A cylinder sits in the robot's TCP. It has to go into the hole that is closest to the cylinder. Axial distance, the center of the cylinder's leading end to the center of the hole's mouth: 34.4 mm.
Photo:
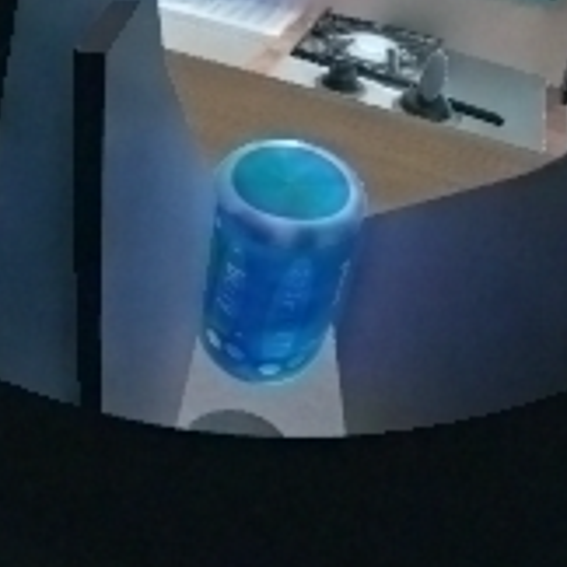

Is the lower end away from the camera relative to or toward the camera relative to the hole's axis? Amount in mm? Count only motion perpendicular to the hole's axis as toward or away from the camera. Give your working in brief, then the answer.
Lower end at x=259, y=337, hole at x=234, y=455
Gap along the axis ≈ 34.4 mm
Pushed straight in, it lands at x=235, y=453
Its miss has a component of 1.6 px away from the camera
Scale that way ≈ 3.98 px/mm
Offset = 1.6 / 3.98 = 0.4 mm
Answer: away, 0.4 mm
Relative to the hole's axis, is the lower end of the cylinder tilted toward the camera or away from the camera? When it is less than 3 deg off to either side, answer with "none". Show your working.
Lower end at x=259, y=337
30 mm back along its center line: x=288, y=208
If it were straight, that would be at x=286, y=192
The difference has a component of 13.8 px toward the camera
At about 4.0 px/mm, that's 13.8 / 4.0 = 3.4 mm
Its top leans asin(3.4 / 30) = 7° that way, so its lower end points away from the camera
Answer: away
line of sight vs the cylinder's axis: 38 deg
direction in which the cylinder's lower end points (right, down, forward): [-0.11, 0.80, 0.59]
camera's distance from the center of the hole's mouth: 15.4 cm
